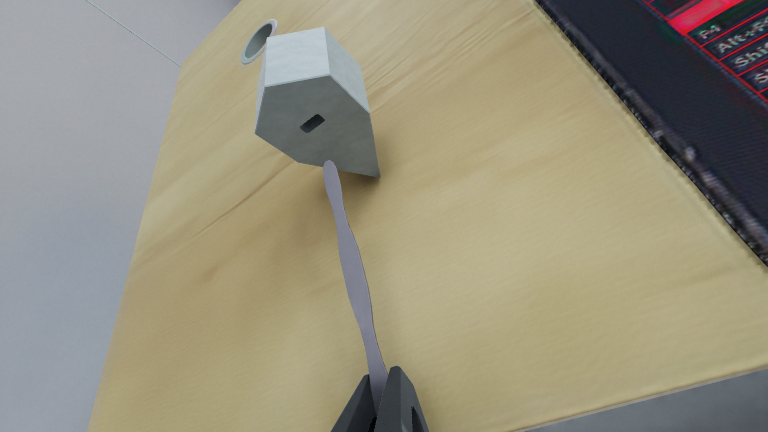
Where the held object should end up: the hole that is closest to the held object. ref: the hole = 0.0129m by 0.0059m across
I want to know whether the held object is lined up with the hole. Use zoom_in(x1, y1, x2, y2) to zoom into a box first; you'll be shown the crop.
zoom_in(270, 80, 420, 230)
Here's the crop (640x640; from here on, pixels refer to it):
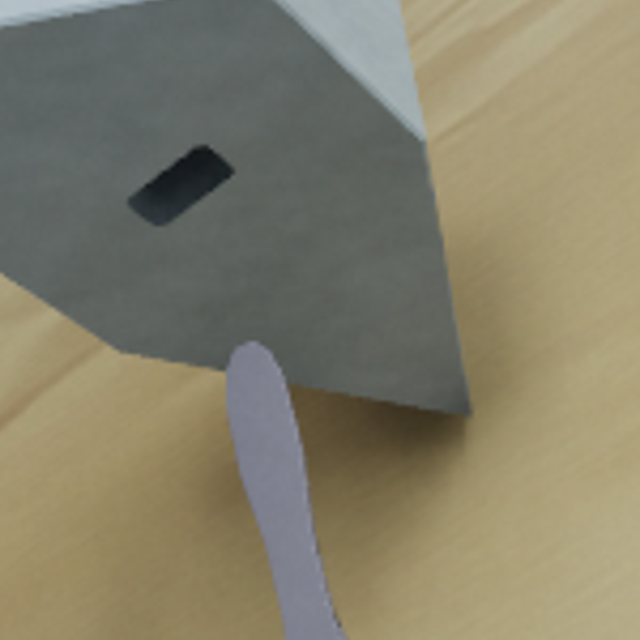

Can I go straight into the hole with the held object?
No. Tilt the held object's back end 7.0° left and 9.1° closer to the camera, pivoting on its leading end. Turn it 9.0° counterclockwise, as seen from its back end. Shift the held object 5.8 mm left and 7.0 mm closer to the camera. Then guide it straight in.

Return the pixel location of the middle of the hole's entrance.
[180, 187]

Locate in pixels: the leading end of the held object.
[243, 345]

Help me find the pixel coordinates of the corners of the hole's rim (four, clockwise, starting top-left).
[122, 202], [202, 141], [238, 171], [158, 230]

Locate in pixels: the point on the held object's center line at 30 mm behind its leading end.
[299, 577]

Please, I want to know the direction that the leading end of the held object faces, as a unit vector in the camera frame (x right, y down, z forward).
[-0.26, -0.88, 0.41]

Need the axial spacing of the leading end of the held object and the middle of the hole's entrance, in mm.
18.9 mm

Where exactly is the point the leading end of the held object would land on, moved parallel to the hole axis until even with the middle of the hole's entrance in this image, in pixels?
[233, 230]
